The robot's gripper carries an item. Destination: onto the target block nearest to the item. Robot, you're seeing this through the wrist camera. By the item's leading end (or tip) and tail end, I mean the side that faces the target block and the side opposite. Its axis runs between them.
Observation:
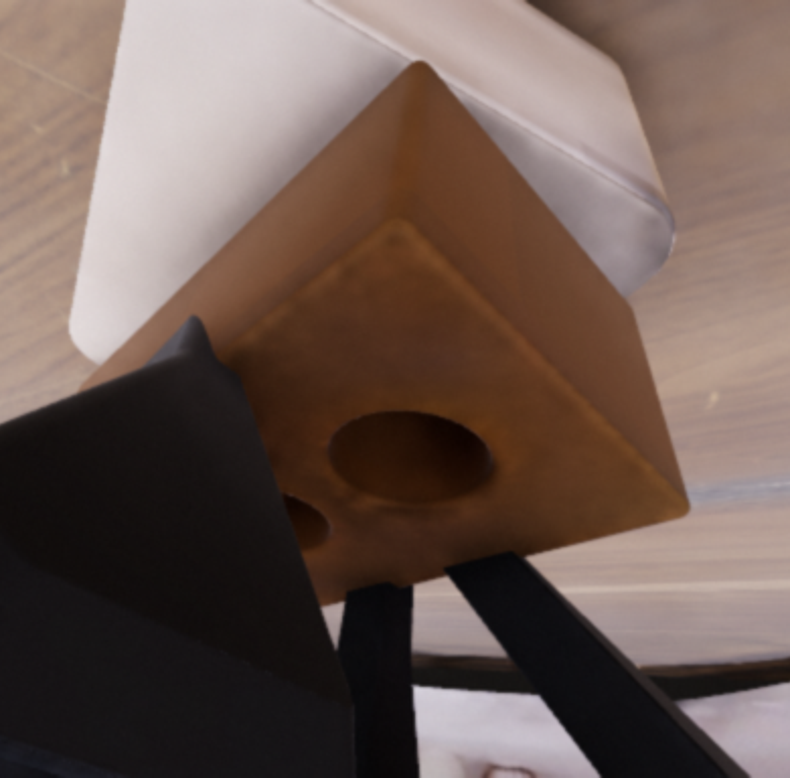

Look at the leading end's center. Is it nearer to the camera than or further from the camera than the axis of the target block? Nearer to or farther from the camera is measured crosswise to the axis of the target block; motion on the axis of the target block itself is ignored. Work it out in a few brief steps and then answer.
Leading end at (308, 354), target block at (313, 308)
Gap along the axis ≈ 8.2 mm
Pushed straight on, it lands at (314, 325)
Its miss has a component of 15.8 px further from the camera
Scale that way ≈ 3.44 px/mm
Offset = 15.8 / 3.44 = 4.6 mm
=> Further

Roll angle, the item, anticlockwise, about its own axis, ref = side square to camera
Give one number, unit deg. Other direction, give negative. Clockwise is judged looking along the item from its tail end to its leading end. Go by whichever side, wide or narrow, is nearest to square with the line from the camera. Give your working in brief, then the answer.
Across its leading end, its midline runs from (198, 268) to (398, 425)
Square to the camera, that would run from (175, 321) to (440, 387)
So it's rolled about 33° clockwise
=> -33

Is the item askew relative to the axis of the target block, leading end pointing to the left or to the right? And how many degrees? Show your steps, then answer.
Leading end at (308, 354)
20 mm back along its center line: (288, 433)
If it were straight, that would be at (290, 438)
The difference has a component of 2.4 px to the left
At about 5.65 px/mm, that's 2.4 / 5.65 = 0.4 mm
Its tail end leans asin(0.4 / 20) = 1° that way, so its leading end points to the right
=> Right, 1 degree

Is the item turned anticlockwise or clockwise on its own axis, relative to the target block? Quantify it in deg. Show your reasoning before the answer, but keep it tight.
Across its leading end, its midline runs from (198, 268) to (398, 425)
Matched to the target block, that would run from (180, 294) to (423, 408)
So it's rolled about 17° clockwise
=> Clockwise, 17 degrees

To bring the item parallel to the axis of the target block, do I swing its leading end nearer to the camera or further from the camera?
Nearer

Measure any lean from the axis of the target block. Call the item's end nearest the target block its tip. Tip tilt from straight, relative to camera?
4° away from the camera.

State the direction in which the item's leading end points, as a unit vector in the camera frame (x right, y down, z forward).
[0.18, -0.74, 0.65]
